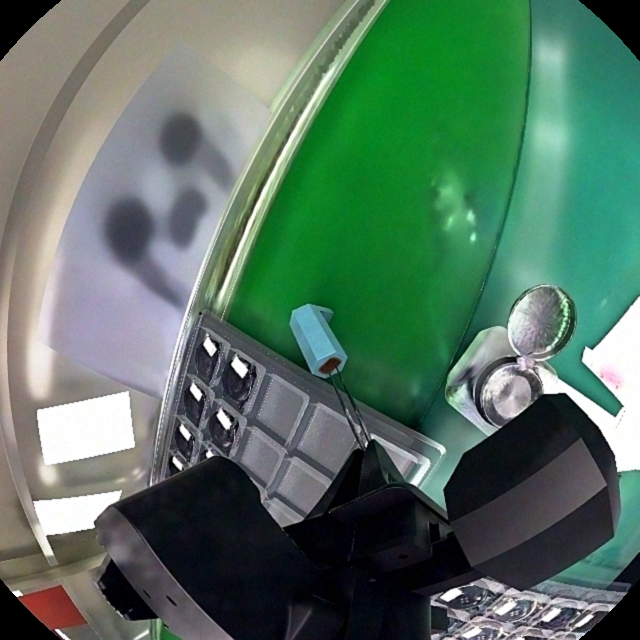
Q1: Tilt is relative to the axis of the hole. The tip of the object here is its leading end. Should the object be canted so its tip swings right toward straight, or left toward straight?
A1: Left

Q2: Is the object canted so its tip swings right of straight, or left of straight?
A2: Right

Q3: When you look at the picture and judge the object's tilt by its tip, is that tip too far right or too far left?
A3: The tip is too far right.

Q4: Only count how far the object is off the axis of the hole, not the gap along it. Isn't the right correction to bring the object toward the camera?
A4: No

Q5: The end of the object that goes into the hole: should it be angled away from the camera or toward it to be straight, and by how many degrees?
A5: Away from the camera, 5°
